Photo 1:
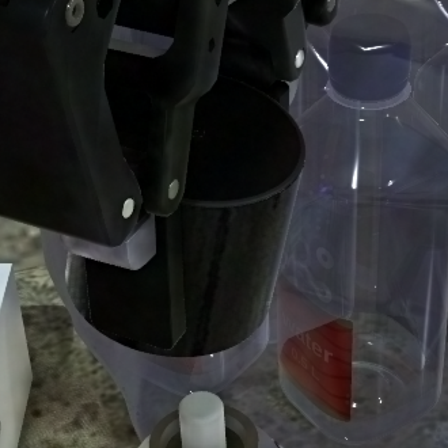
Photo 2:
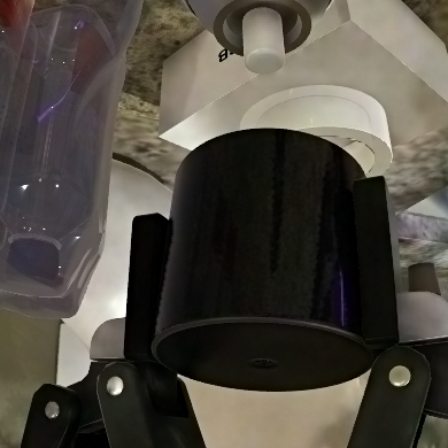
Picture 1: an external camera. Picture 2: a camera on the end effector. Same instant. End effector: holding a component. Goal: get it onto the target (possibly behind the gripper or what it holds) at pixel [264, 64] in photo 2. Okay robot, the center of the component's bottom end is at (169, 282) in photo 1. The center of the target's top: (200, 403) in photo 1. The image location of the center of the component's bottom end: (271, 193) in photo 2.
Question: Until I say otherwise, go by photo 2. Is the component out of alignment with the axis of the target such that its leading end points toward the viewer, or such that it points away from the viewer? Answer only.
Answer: away

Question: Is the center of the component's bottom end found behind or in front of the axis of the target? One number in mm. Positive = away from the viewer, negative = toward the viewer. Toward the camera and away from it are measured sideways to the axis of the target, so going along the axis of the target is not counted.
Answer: +8.2

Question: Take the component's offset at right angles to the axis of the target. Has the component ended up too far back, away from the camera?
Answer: Yes

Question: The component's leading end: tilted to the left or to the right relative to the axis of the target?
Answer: right

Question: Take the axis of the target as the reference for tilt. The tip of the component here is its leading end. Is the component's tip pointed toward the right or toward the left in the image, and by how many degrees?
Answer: Toward the right, 4°
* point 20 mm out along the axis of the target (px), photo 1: (196, 347)
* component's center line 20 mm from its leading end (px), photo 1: (180, 222)
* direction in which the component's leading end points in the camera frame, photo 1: [-0.18, 0.73, 0.66]
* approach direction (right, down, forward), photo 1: [0.02, 0.79, 0.61]
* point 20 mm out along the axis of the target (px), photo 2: (267, 123)
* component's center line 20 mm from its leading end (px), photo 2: (268, 258)
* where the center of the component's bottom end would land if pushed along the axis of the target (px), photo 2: (265, 80)
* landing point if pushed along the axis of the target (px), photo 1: (178, 390)
